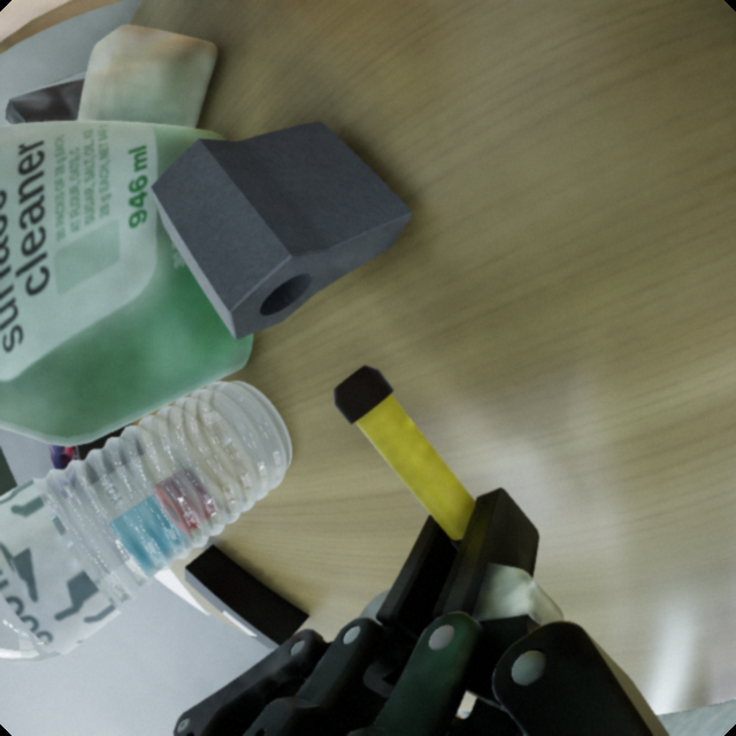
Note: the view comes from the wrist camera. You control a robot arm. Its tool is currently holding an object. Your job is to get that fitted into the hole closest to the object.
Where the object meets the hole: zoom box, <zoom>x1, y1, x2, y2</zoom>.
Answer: <zoom>140, 210, 500, 570</zoom>
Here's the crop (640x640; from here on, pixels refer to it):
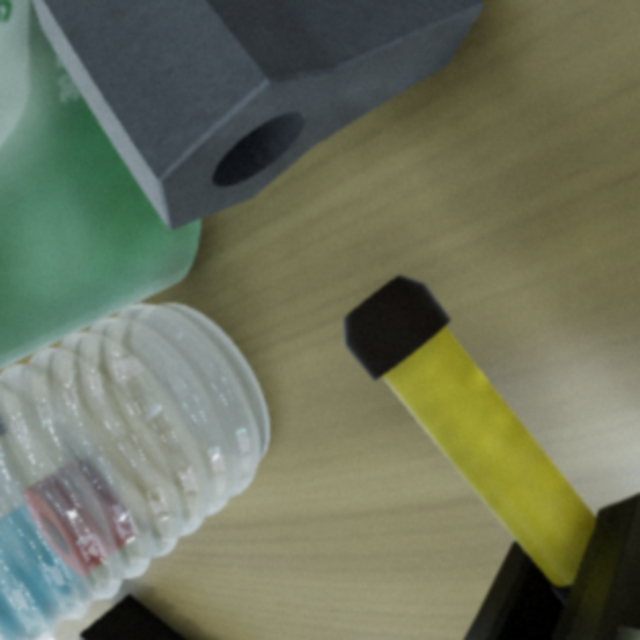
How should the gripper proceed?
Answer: Move the object 4.0 mm toward the viewer. Then slide it straight in.
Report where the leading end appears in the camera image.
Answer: [371, 297]
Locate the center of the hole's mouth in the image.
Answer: [259, 150]
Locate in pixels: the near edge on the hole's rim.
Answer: [247, 134]
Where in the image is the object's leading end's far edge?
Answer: [372, 298]
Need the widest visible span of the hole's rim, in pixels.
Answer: 114 px
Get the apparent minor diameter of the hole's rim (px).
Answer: 38 px
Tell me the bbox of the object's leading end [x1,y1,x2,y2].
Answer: [337, 270, 405, 324]
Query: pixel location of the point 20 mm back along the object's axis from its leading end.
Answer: [461, 410]
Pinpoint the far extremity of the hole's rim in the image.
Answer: [270, 164]
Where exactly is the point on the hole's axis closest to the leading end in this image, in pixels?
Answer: [370, 296]
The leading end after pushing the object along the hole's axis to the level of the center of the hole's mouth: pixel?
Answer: [265, 158]
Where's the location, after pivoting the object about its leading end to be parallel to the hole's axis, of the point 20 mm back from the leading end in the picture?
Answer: [460, 411]
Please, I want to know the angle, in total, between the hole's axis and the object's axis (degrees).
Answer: 1 deg
